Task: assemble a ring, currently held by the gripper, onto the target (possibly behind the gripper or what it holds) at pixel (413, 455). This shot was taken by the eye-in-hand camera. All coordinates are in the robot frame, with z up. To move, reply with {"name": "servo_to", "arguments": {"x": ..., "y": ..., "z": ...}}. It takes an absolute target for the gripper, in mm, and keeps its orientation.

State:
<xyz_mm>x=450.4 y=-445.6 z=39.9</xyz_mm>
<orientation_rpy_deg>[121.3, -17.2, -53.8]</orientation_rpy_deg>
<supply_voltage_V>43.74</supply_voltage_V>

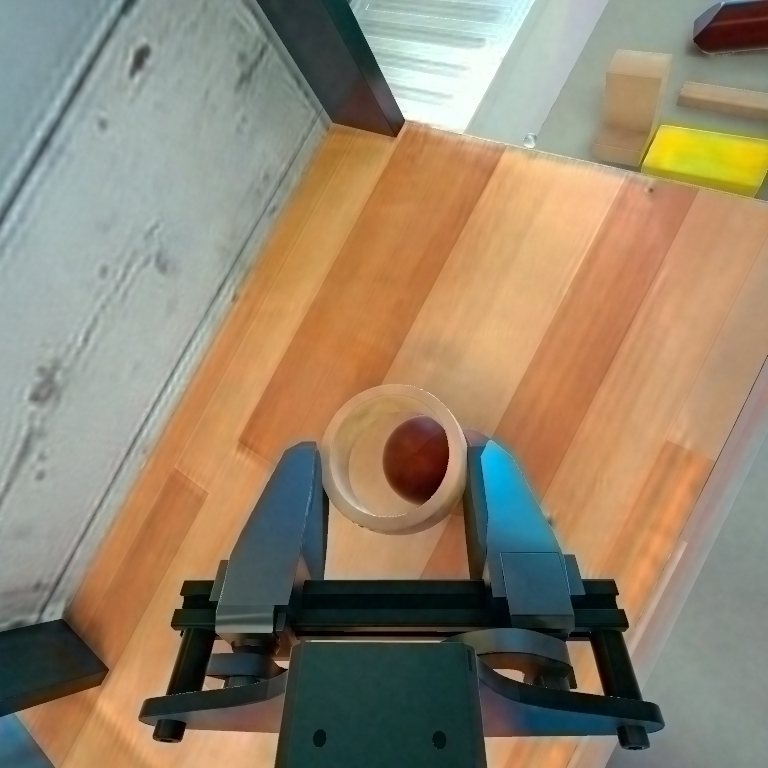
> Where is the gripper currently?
x=450.4 y=-445.6 z=39.9
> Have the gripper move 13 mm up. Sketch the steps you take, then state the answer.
Now at x=450.4 y=-445.6 z=39.9
Move by x=0.0 y=0.0 z=13.0
x: 450.4 + 0.0 = 450.4
y: -445.6 + 0.0 = -445.6
z: 39.9 + 13.0 = 52.9
Answer: {"name": "servo_to", "arguments": {"x": 450.4, "y": -445.6, "z": 52.9}}
